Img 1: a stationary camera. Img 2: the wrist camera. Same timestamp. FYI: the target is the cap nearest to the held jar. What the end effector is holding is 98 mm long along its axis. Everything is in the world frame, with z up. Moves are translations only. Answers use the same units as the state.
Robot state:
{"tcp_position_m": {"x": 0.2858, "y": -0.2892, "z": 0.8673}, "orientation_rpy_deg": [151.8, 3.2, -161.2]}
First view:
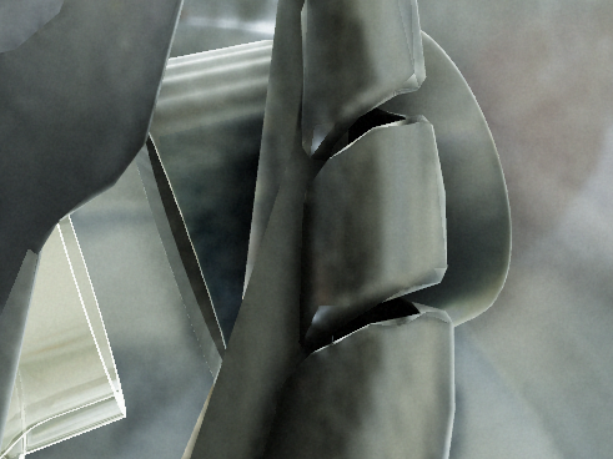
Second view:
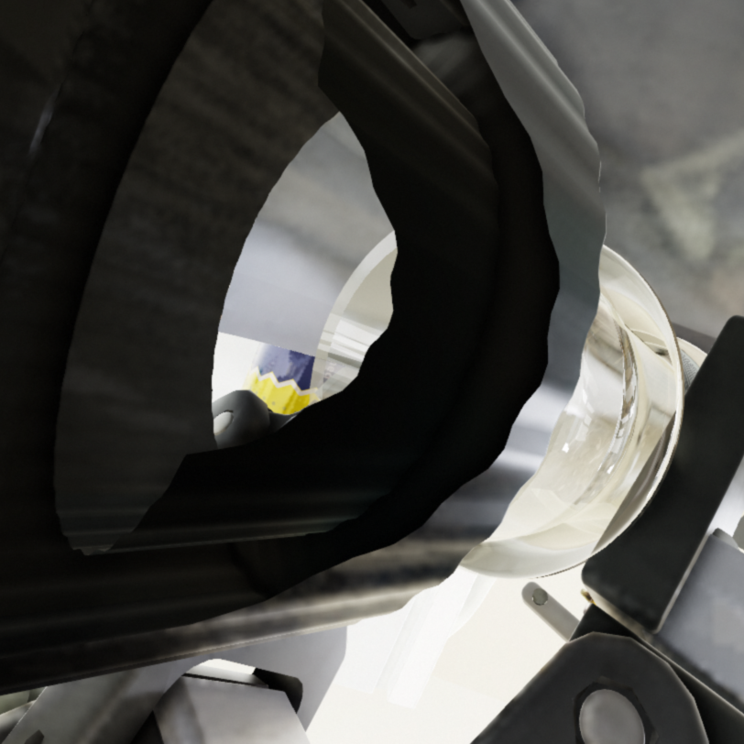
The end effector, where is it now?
{"x": 0.2858, "y": -0.2892, "z": 0.8673}
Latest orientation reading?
[151.8, 3.2, -161.2]
